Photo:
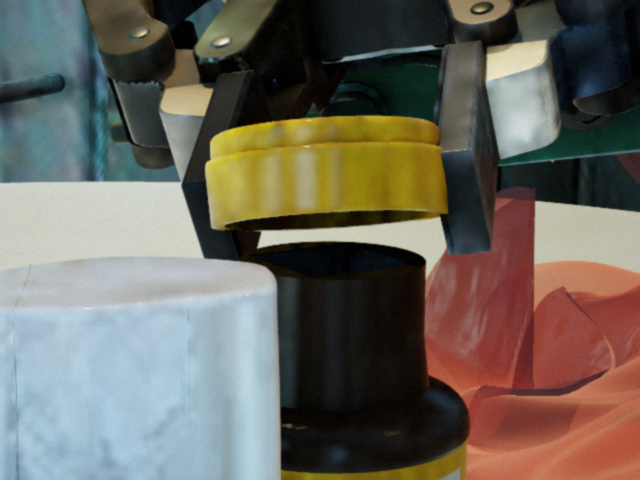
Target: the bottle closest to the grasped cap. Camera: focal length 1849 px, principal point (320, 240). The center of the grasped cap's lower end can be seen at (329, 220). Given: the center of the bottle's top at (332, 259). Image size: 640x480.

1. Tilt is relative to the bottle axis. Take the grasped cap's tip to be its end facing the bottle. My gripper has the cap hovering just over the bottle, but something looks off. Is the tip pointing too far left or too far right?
Too far right.

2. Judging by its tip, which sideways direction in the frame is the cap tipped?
Right

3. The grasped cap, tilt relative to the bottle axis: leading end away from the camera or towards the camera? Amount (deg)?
Towards, 15°

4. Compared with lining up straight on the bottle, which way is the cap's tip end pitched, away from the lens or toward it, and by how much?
Toward the lens, 15°

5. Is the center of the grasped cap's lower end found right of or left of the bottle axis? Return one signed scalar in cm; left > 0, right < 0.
0.06

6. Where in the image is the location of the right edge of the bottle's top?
(426, 259)

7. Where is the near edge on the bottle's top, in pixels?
(332, 280)

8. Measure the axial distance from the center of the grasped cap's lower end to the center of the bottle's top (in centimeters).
0.65 cm

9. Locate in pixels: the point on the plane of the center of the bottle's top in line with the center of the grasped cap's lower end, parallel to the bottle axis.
(329, 258)

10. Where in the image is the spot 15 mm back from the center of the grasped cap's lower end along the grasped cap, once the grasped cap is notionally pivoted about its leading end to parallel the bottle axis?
(329, 132)
